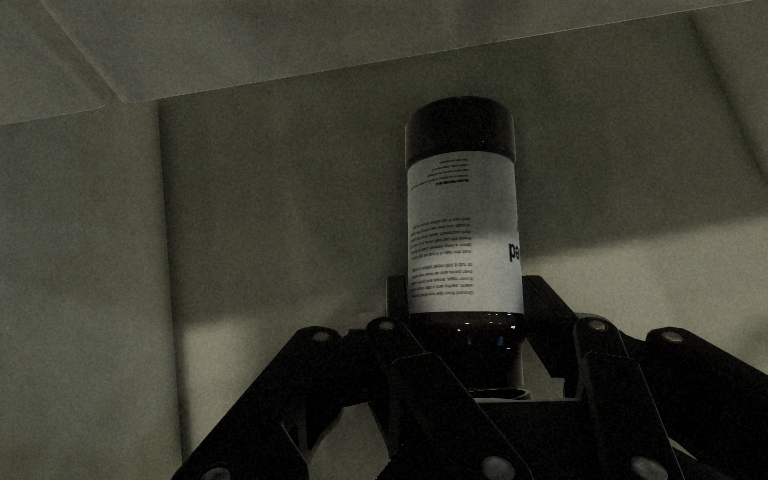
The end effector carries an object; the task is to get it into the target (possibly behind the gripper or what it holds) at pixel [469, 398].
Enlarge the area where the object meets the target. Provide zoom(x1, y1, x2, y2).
zoom(210, 0, 680, 470)
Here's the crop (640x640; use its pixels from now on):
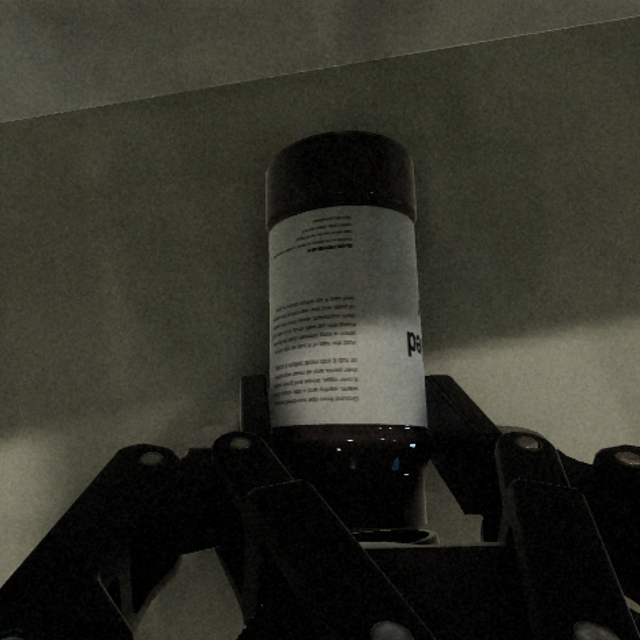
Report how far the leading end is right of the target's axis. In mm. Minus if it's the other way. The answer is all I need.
0.4
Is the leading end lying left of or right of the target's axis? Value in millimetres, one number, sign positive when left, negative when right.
-0.4
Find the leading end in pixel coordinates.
(350, 520)
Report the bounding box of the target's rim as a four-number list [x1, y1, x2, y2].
[279, 529, 429, 556]
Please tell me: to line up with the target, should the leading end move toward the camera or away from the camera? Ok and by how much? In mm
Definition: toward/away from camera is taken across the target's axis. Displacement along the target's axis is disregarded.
Unclear from this view: somewhere between 8.0 mm toward and 5.0 mm away. A closer look or another angle would help.
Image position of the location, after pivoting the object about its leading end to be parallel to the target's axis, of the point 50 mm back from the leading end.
(318, 342)
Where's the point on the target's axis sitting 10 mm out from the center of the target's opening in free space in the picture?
(346, 504)
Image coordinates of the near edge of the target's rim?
(354, 553)
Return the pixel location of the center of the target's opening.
(352, 542)
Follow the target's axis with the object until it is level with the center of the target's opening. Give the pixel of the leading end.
(354, 543)
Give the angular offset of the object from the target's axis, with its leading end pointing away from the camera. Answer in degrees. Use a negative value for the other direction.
0
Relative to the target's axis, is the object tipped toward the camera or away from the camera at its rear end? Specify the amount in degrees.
0°
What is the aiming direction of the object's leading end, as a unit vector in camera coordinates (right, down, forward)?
[-0.01, 0.97, -0.23]
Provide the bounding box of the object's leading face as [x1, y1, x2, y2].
[277, 514, 426, 528]
